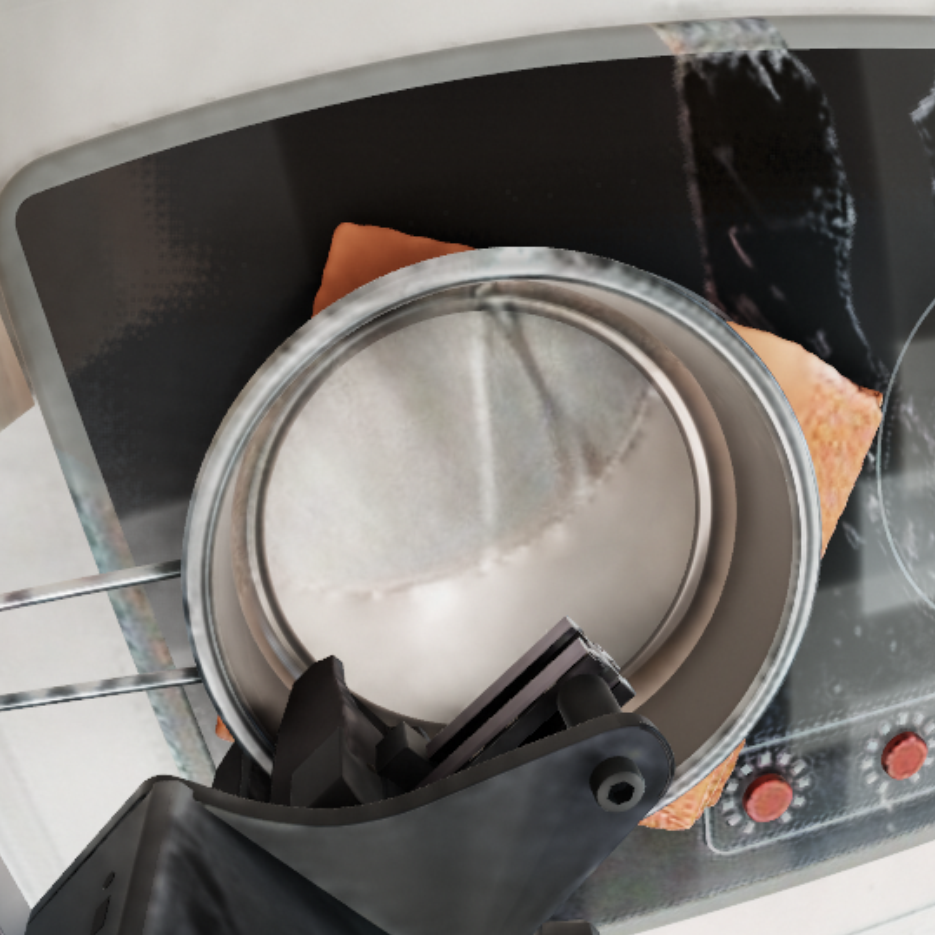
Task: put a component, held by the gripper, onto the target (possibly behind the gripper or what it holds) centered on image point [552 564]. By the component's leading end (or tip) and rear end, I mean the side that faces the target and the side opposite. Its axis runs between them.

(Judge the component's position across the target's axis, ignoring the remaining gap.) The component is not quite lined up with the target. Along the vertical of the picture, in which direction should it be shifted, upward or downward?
Downward
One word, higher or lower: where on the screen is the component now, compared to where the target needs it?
higher
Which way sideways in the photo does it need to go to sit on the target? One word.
right
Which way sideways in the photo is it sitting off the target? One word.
left
